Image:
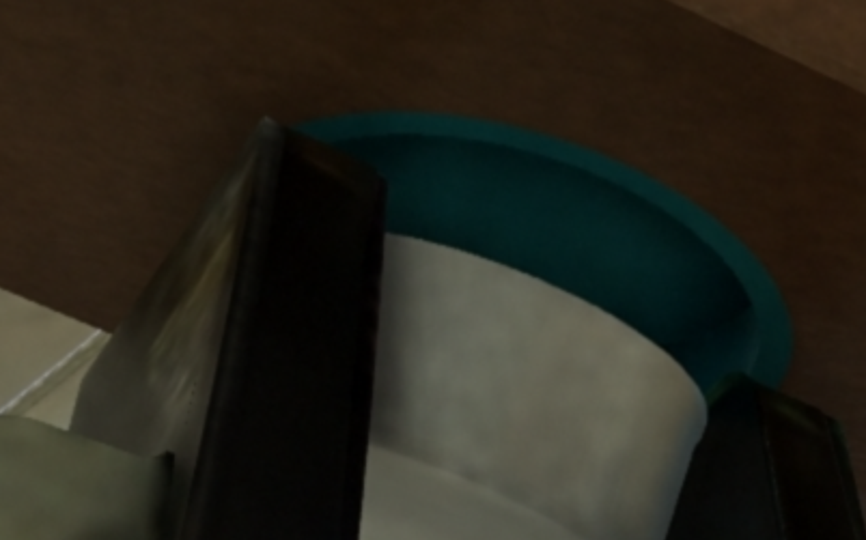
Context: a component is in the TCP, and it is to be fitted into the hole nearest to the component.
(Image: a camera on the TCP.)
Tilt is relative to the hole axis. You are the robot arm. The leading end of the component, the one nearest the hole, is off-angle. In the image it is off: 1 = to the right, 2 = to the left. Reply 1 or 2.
1
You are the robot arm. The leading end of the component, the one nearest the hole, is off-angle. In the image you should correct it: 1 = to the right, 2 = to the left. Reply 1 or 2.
2
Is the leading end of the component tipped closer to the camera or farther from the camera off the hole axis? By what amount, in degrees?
11° closer
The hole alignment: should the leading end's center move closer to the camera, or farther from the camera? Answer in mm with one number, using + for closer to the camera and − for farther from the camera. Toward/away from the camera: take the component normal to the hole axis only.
-3
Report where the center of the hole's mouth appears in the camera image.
(496, 295)
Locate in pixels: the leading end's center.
(480, 339)
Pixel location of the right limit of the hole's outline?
(751, 369)
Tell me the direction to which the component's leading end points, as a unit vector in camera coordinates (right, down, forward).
[0.32, -0.82, 0.47]
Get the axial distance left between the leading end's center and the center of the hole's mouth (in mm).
5
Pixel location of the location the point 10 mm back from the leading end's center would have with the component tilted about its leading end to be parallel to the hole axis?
(435, 494)
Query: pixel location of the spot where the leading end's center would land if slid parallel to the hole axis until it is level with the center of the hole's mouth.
(500, 270)
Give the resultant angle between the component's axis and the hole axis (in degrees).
12
